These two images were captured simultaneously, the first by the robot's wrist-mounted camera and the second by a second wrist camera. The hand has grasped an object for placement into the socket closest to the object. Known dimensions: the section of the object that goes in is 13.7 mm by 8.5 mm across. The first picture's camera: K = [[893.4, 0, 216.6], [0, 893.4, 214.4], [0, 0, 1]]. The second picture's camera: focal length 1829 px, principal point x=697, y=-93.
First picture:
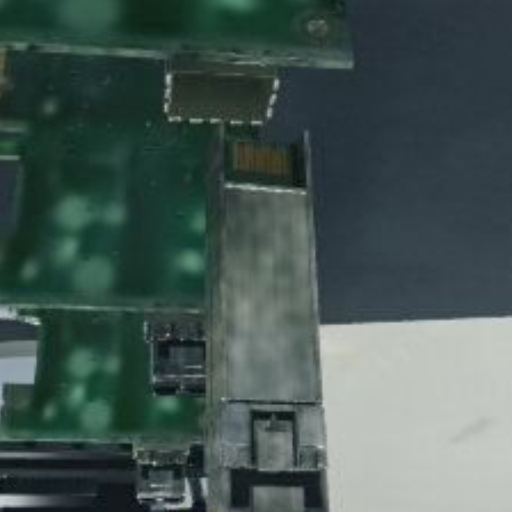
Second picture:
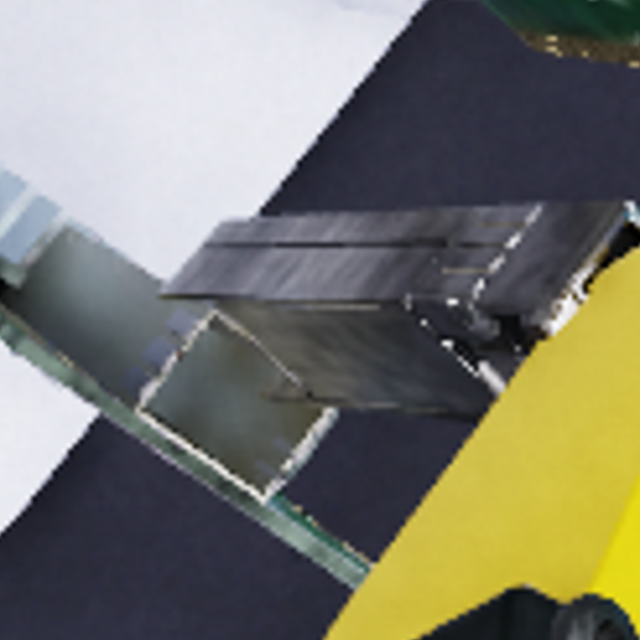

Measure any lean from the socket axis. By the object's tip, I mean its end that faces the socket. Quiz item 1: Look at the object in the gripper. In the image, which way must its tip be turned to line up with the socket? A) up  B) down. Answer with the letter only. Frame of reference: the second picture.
A
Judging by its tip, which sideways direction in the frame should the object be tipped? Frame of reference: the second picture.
Right
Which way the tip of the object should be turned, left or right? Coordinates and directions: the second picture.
It should be turned to the right.
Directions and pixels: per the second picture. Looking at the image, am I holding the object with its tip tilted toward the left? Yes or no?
Yes
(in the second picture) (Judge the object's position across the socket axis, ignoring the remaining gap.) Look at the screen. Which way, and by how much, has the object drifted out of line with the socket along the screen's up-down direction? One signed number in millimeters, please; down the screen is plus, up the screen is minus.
-8.6 mm
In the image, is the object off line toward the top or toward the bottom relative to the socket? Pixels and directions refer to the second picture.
Toward the top
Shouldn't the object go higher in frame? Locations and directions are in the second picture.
No
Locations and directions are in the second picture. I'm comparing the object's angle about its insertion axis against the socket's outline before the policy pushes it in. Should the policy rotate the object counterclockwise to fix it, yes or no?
Yes.
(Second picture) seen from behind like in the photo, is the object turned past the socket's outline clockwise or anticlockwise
clockwise
